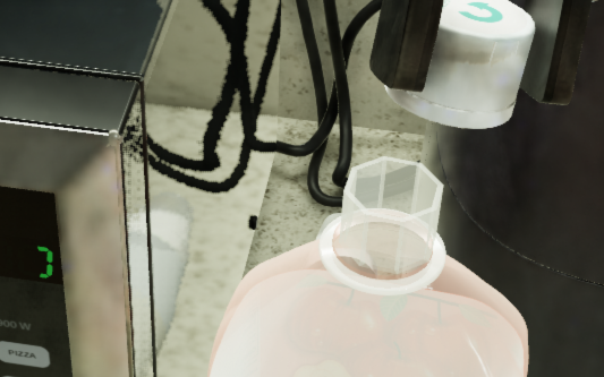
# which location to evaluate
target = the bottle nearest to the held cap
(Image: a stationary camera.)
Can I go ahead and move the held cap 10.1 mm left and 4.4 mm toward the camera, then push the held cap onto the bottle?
Not yet. Swing the held cap's top 7° left and 12° toward the camera, pivoting on its leading end. Then make that move, and push it straight on.
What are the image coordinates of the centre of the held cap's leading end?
(448, 98)
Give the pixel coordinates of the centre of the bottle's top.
(394, 188)
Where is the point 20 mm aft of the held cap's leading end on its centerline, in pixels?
(469, 22)
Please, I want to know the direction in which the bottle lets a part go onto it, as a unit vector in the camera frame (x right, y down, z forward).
[-0.02, 0.74, 0.67]
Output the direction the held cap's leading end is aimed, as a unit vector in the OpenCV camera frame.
[-0.17, 0.84, 0.52]
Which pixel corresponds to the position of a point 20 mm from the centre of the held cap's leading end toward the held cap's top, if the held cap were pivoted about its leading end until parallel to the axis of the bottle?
(458, 28)
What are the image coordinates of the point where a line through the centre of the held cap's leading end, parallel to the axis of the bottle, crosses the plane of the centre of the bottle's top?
(436, 182)
